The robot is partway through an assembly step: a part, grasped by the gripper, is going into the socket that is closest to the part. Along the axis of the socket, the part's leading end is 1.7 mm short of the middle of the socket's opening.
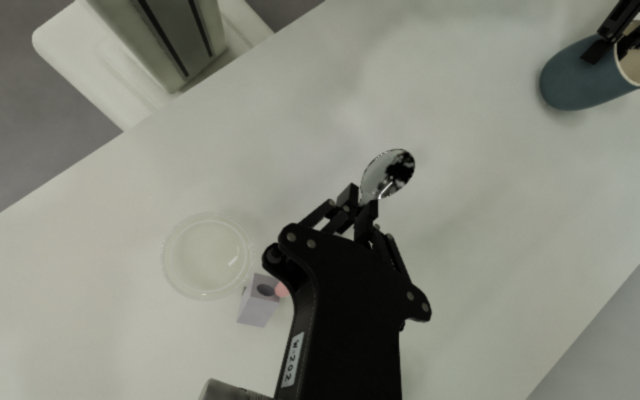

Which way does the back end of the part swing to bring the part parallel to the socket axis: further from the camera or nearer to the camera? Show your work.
If it were straight, the part would be seen about 40° from end-on
It's seen about 38° from end-on
Its back end leans 40 - 38 = 2° nearer to the camera, so its leading end points further from the camera
Final answer: further
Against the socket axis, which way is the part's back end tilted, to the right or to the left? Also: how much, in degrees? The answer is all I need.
right, 8 degrees
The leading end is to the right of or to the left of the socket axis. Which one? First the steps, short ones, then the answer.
Leading end at (279, 294), socket at (265, 290)
Gap along the axis ≈ 1.7 mm
Pushed straight in, it lands at (278, 295)
Its miss has a component of 13.5 px to the right
Scale that way ≈ 1.13 px/mm
Offset = 13.5 / 1.13 = 11.9 mm
Final answer: right
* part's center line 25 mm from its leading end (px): (292, 279)
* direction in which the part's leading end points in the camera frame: [-0.53, 0.67, 0.52]
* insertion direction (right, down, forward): [-0.44, 0.76, 0.48]
